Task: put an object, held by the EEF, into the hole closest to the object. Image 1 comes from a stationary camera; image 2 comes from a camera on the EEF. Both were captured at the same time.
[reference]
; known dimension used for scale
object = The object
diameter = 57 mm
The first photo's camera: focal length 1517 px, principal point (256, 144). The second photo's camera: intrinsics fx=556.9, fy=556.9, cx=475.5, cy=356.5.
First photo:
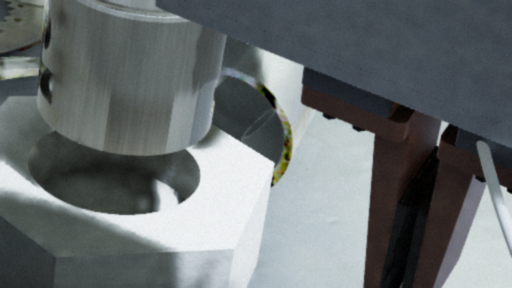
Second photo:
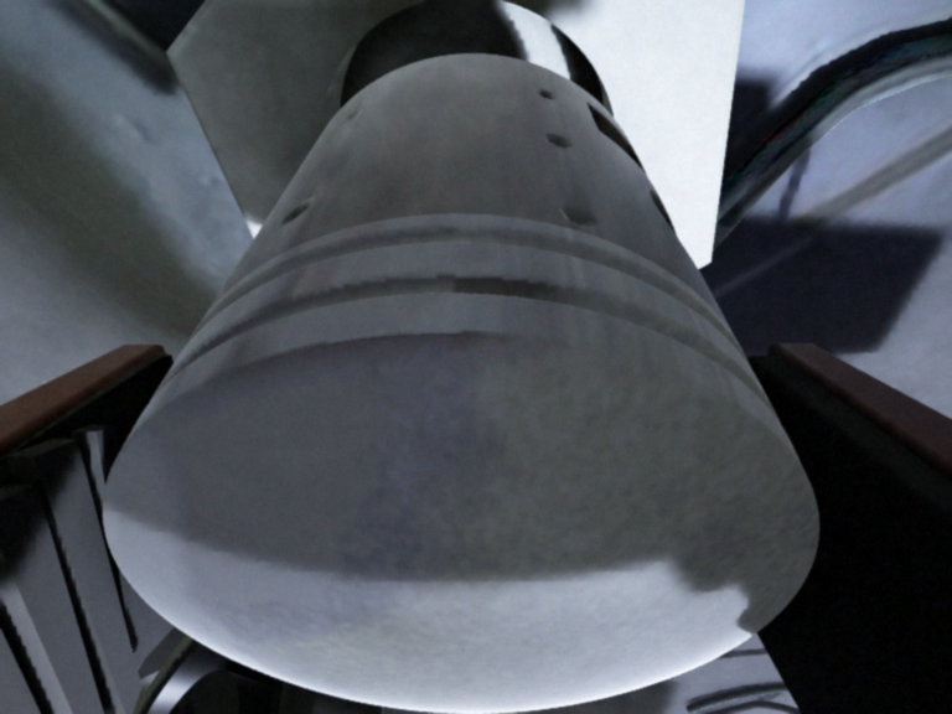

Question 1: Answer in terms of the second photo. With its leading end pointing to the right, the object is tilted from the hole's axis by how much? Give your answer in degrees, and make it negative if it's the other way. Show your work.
Leading end at (473, 242)
50 mm back along its center line: (464, 494)
If it were straight, that would be at (452, 495)
The difference has a component of 11.3 px to the right
At about 10.07 px/mm, that's 11.3 / 10.07 = 1.1 mm
Its rear end leans asin(1.1 / 50) = 1° that way, so its leading end points to the left
Answer: -1
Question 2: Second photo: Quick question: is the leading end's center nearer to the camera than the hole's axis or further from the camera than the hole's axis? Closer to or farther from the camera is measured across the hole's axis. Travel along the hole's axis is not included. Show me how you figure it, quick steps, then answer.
The second photo: leading end at (473, 242), hole at (467, 169)
The first photo: leading end at (124, 109), hole at (114, 166)
Let g be the gap along the axis, d the offset away from the second photo's camera, and s the offset to the right in the second photo
s ≈ 2.6 mm
In the second photo it looks 11.3 mm out along the axis: 0.39 g + 0.92 d - 0.03 s = 11.3
In the first photo it looks 18.9 mm out along the axis: 0.85 g - 0.46 d - 0.26 s = 18.9
Solving: g = 24.2 mm, d = 2.1 mm
Answer: further
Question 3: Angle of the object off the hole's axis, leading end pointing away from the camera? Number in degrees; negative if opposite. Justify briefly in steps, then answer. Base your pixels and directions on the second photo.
Leading end at (473, 242)
50 mm back along its center line: (464, 494)
If it were straight, that would be at (452, 495)
The difference has a component of 2.3 px nearer to the camera
At about 5.94 px/mm, that's 2.3 / 5.94 = 0.4 mm
Its rear end leans asin(0.4 / 50) = 0° that way
Answer: 0
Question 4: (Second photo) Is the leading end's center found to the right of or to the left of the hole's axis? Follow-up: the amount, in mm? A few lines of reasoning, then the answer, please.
Leading end at (473, 242), hole at (467, 169)
Gap along the axis ≈ 24.2 mm
Pushed straight in, it lands at (478, 181)
Its miss has a component of 13.0 px to the right
Scale that way ≈ 5.04 px/mm
Offset = 13.0 / 5.04 = 2.6 mm
Answer: 2.6 mm right
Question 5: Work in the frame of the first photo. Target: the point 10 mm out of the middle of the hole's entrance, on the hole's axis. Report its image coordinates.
(117, 141)
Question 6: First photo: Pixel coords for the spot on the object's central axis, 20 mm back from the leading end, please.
(132, 55)
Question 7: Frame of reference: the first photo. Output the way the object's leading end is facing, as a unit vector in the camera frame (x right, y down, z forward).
[-0.17, 0.85, 0.50]
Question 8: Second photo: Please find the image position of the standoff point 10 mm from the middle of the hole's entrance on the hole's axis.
(464, 191)
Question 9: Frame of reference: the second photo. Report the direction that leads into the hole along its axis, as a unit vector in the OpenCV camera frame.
[0.04, -0.66, 0.75]
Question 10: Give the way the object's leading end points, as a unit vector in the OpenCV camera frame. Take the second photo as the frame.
[0.02, -0.65, 0.76]
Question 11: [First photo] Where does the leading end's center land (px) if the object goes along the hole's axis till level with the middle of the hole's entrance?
(117, 171)
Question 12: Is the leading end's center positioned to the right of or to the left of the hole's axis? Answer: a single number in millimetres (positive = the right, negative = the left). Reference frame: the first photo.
+1.1
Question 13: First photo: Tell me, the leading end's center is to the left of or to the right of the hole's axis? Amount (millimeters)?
1.1 mm right
